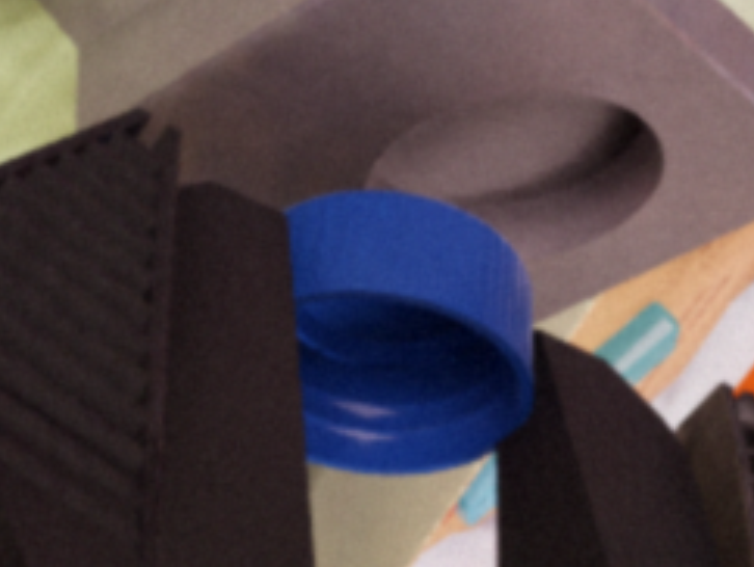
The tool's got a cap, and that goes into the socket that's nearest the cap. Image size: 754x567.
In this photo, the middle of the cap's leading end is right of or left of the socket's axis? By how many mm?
left, 15.4 mm
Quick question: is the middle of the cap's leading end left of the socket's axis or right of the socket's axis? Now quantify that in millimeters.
left, 15.4 mm
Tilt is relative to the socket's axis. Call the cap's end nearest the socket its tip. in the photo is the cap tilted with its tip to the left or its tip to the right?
right
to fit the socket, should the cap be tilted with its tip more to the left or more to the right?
left
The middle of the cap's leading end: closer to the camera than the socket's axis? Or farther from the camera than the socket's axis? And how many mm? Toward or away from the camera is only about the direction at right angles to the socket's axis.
closer, 3.4 mm
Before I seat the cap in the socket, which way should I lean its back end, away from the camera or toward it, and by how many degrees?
Away from the camera, by 8 degrees.
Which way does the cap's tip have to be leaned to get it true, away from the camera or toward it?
Toward
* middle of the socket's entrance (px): (514, 183)
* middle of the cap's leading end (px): (386, 278)
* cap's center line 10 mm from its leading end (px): (377, 355)
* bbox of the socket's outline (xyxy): [365, 92, 664, 263]
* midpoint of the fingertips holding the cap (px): (395, 294)
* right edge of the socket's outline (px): (664, 162)
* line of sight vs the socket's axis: 57°
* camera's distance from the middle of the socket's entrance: 19.1 cm
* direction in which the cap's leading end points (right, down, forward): [0.08, -0.69, 0.72]
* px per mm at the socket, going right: 8.9
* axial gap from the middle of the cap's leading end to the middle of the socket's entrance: 11.8 mm
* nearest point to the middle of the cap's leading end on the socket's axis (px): (530, 274)
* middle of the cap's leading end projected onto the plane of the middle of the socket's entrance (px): (375, 186)
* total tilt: 13°
